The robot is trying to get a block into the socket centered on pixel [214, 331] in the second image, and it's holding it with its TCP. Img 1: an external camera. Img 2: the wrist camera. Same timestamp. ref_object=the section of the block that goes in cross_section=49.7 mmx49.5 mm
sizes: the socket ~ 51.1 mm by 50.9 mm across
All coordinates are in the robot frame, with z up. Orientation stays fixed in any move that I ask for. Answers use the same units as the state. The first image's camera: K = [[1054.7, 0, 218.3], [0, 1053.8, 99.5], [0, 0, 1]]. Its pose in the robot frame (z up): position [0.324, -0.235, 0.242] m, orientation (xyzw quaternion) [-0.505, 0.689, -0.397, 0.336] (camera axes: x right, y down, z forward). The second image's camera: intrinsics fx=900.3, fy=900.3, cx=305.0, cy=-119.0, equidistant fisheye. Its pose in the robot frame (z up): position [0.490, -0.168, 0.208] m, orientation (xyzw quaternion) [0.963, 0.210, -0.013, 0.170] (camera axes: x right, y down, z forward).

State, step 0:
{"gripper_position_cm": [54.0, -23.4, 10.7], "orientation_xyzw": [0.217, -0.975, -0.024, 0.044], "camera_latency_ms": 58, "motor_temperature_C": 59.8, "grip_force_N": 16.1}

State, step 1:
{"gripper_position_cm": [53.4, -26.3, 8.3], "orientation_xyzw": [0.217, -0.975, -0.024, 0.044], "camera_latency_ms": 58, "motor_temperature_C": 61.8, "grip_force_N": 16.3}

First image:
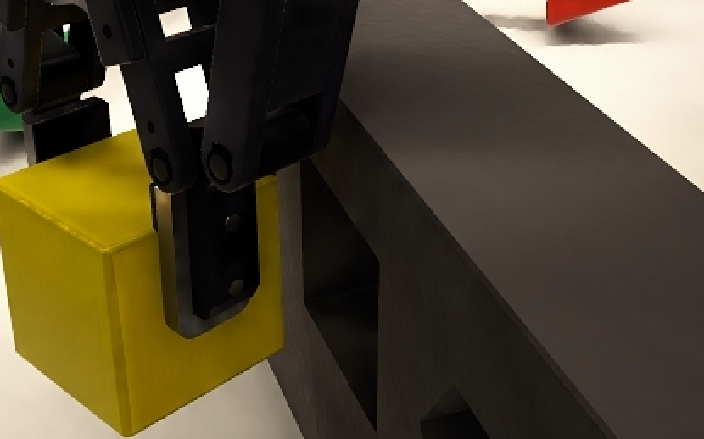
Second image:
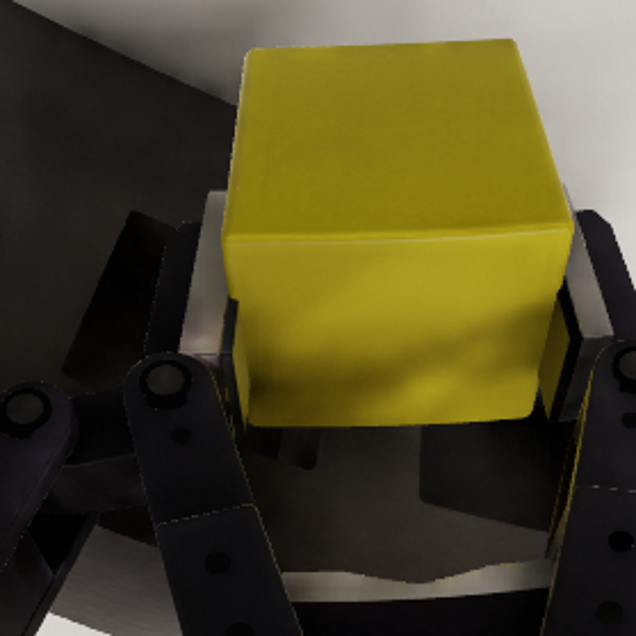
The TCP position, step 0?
[54.0, -23.4, 10.7]
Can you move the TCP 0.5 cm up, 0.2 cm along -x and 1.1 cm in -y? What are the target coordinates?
[53.2, -27.4, 8.8]
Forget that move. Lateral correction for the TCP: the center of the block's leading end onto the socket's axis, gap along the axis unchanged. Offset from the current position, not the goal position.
[-2.7, 0.0, -0.3]
